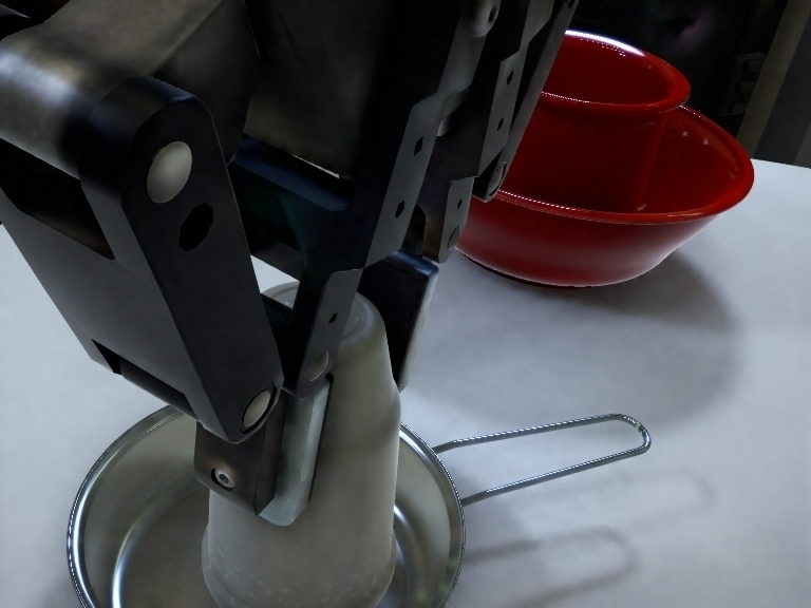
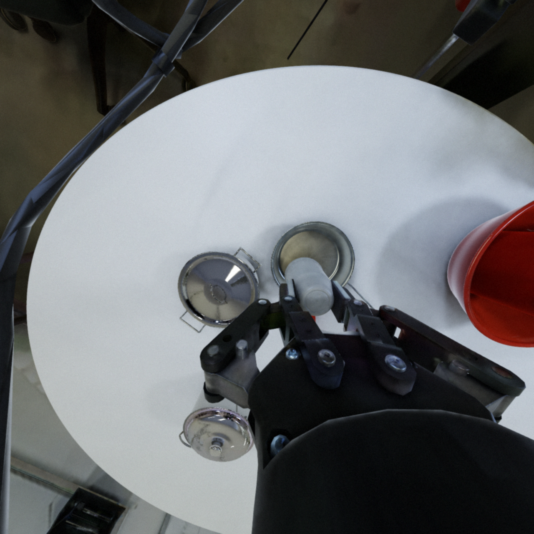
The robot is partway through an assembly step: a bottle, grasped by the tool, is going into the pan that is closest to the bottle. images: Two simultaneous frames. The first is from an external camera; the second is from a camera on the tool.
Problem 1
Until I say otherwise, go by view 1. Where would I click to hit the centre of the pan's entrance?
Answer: (274, 510)
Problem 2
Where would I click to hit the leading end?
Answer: (300, 555)
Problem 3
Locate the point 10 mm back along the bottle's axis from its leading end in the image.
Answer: (301, 527)
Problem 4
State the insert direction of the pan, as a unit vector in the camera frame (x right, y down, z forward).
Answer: [-0.12, 0.81, 0.57]
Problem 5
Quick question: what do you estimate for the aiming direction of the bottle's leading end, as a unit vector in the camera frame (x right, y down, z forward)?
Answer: [-0.11, 0.81, 0.57]
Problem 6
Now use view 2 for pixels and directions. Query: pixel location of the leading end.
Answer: (303, 275)
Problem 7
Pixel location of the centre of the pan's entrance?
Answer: (312, 264)
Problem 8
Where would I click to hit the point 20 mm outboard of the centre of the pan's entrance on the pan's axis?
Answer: (315, 268)
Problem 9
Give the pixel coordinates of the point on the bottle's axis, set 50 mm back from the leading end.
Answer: (311, 291)
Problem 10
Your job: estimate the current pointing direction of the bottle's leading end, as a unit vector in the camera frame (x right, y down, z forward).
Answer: [0.06, -0.24, 0.97]
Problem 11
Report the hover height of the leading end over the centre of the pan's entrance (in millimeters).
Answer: 2.4 mm
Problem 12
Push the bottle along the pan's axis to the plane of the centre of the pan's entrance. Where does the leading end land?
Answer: (303, 275)
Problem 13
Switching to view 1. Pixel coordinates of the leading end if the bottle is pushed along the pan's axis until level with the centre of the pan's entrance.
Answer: (299, 561)
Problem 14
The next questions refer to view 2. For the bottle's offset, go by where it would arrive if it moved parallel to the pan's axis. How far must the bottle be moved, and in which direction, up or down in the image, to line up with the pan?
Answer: 13.8 mm up
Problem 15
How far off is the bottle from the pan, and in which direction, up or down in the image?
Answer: 13.8 mm down
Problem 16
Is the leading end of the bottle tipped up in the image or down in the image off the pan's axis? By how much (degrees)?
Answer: Down, 0.9°
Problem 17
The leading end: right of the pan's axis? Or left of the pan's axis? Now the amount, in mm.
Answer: Left, 9.8 mm
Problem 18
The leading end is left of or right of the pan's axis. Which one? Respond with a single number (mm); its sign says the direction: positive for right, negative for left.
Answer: -9.8
